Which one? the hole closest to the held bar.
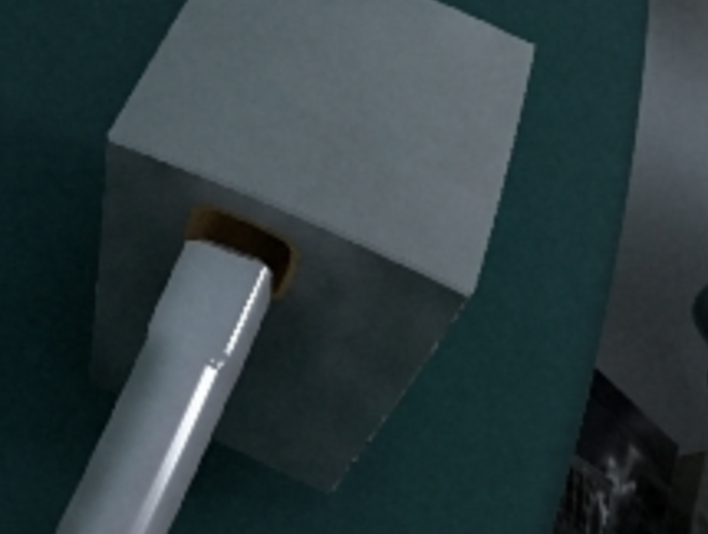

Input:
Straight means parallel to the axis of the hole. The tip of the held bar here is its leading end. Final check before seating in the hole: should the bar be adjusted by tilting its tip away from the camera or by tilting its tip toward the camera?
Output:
It should be adjusted by tilting its tip 11° away from the camera.
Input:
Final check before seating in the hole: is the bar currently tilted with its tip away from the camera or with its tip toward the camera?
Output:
It is tilted with its tip 11° toward the camera.
